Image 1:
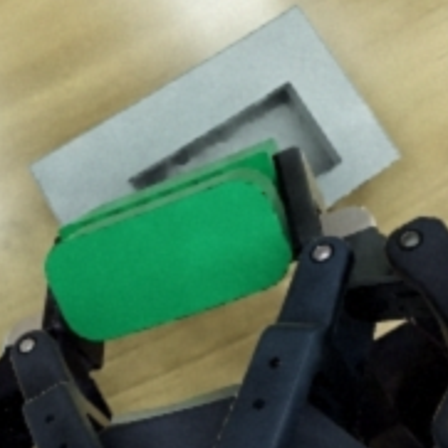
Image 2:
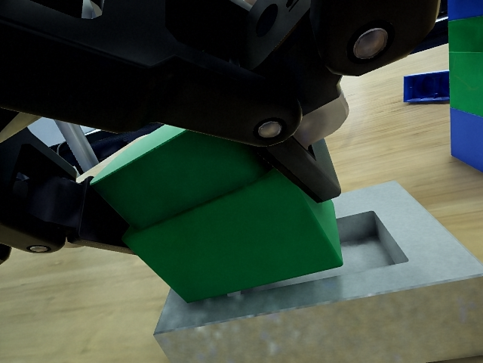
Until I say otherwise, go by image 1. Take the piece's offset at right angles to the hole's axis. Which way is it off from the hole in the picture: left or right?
Left
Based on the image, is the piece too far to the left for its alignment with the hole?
Yes
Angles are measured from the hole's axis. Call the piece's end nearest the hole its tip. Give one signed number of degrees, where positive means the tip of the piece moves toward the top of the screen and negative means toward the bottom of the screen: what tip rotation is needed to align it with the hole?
-11
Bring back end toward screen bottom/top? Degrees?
Toward screen top, 11°
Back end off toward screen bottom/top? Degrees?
Toward screen bottom, 11°
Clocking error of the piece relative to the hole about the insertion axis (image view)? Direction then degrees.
CW 10 deg
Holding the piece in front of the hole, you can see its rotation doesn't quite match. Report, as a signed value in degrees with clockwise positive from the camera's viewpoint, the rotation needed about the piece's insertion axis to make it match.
-10 degrees
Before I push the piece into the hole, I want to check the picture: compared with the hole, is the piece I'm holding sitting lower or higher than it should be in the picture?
lower
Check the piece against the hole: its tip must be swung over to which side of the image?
Left
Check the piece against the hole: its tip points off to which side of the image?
Right
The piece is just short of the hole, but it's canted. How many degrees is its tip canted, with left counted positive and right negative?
-9°
